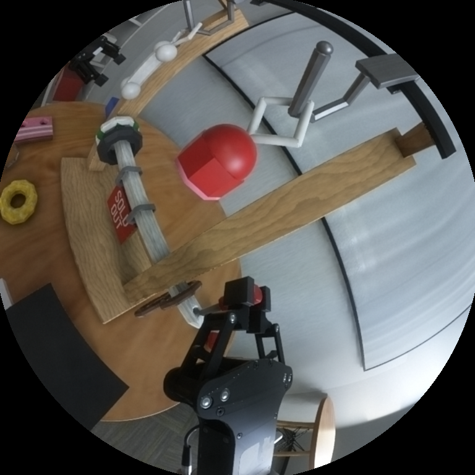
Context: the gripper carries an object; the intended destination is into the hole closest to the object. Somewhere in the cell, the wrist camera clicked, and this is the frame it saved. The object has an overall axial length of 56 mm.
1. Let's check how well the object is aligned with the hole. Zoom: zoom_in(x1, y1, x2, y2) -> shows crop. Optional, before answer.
zoom_in(160, 270, 260, 370)
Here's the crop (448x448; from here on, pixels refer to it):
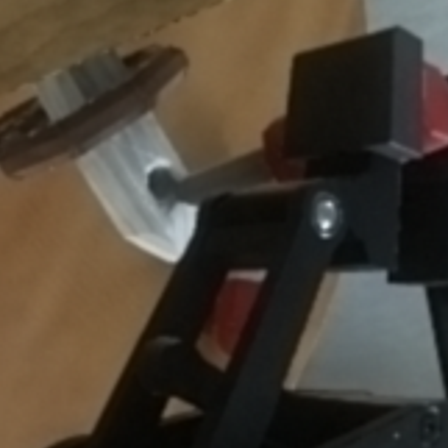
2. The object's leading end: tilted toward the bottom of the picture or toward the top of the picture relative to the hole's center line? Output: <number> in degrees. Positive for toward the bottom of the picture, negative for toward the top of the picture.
5
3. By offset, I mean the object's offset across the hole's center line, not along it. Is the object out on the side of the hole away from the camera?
No
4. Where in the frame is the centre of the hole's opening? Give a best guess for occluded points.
[165, 182]
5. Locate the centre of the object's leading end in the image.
[178, 196]
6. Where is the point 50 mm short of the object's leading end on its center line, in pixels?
[404, 111]
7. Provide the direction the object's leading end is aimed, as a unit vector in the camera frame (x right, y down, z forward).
[-0.79, 0.49, 0.38]
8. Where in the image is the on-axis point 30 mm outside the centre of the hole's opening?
[285, 152]
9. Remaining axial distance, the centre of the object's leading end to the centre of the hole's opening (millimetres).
4.6 mm
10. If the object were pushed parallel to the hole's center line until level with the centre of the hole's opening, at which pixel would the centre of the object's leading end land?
[162, 199]
